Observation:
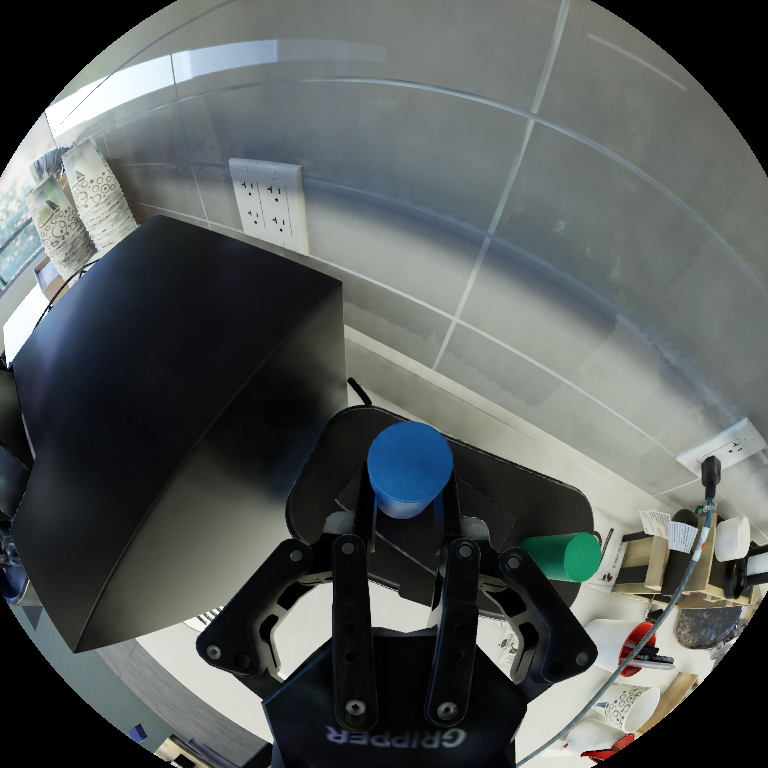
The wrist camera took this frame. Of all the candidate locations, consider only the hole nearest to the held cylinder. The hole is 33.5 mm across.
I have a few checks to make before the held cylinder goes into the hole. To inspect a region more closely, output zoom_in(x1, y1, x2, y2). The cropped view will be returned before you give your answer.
zoom_in(330, 430, 460, 560)
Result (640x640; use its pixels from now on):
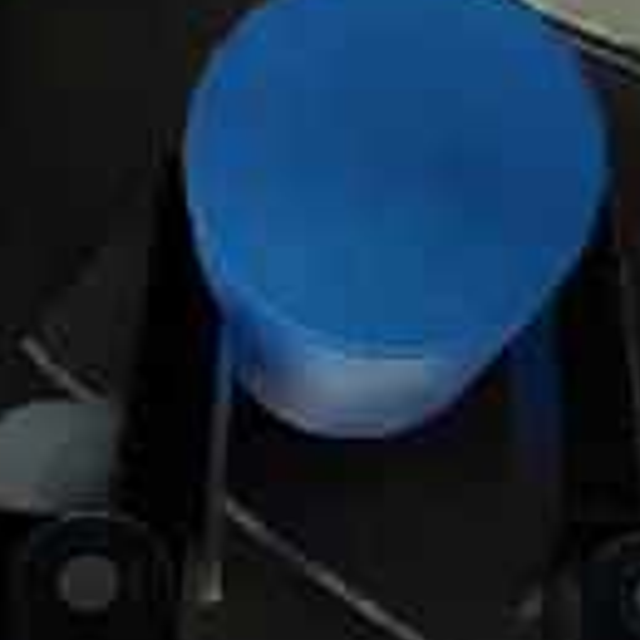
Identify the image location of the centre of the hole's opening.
(328, 305)
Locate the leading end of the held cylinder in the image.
(356, 301)
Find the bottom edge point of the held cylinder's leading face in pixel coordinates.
(358, 440)
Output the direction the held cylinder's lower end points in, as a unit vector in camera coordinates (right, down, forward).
[0.01, 0.51, 0.86]
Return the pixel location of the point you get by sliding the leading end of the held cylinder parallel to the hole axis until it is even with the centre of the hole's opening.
(348, 309)
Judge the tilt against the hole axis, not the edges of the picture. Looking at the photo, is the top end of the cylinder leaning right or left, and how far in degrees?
Left, 5°
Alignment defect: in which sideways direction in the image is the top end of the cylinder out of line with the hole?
Left
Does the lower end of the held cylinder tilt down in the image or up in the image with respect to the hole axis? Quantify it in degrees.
2 deg down
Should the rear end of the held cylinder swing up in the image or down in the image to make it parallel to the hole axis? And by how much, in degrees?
2 deg down
